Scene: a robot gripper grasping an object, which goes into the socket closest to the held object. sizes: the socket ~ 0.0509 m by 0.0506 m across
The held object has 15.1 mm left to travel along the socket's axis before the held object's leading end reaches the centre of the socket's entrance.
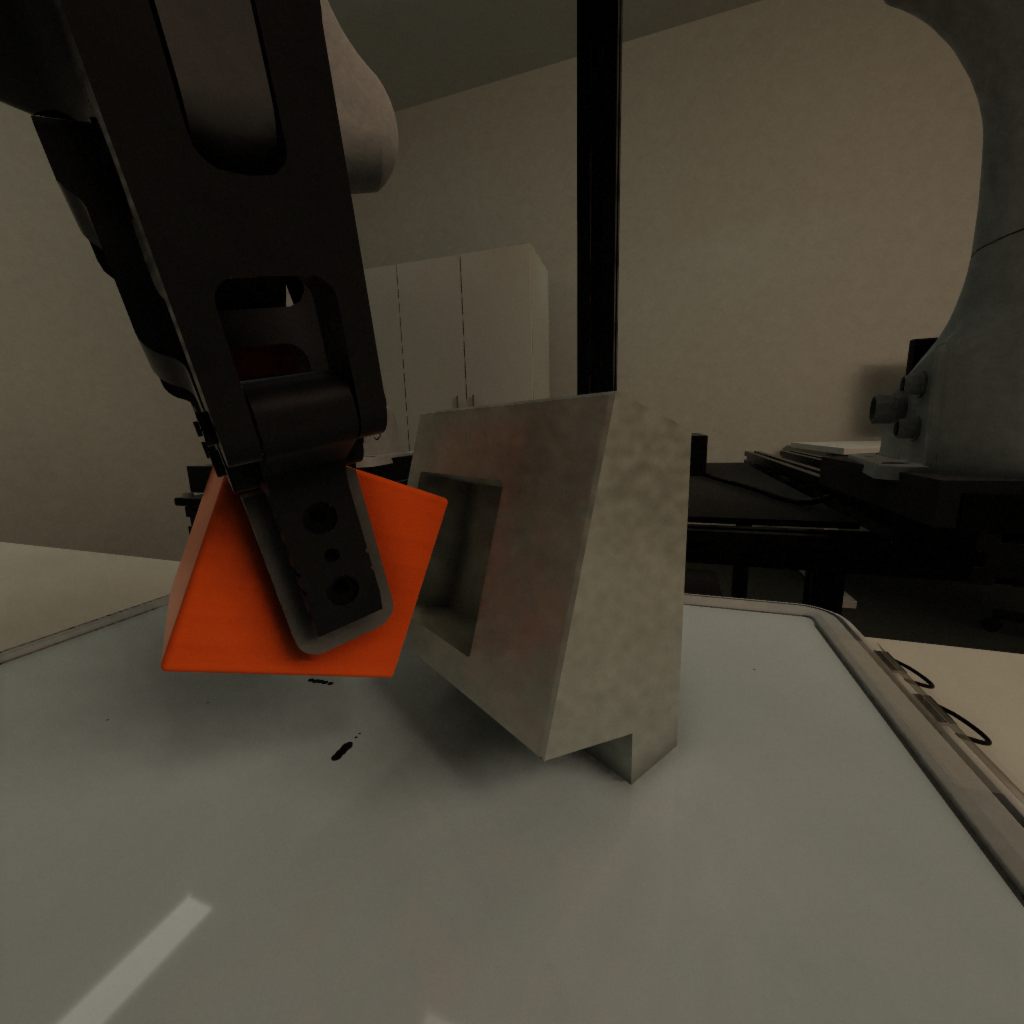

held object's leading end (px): x=388, y=565
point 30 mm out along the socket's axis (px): x=350, y=543
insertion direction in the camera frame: [0.76, 0.14, 0.64]
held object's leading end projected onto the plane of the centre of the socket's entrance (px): x=431, y=568
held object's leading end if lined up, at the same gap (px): x=398, y=547

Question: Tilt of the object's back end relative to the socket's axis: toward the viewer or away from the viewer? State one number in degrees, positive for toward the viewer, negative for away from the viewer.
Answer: -1

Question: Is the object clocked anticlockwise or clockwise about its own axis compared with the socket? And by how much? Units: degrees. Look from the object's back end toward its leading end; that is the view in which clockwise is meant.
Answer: 2° clockwise

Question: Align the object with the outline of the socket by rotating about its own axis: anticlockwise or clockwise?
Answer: anticlockwise

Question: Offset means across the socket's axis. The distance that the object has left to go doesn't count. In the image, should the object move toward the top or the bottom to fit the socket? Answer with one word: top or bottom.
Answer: top

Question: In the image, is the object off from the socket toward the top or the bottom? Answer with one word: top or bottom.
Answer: bottom

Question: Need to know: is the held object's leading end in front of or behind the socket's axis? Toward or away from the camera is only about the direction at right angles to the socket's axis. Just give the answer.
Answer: behind

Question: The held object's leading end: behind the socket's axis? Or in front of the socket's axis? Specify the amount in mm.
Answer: 5.6 mm behind

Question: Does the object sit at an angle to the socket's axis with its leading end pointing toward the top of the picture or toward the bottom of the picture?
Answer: down

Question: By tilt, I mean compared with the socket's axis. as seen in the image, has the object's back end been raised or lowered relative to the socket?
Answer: it's been raised.
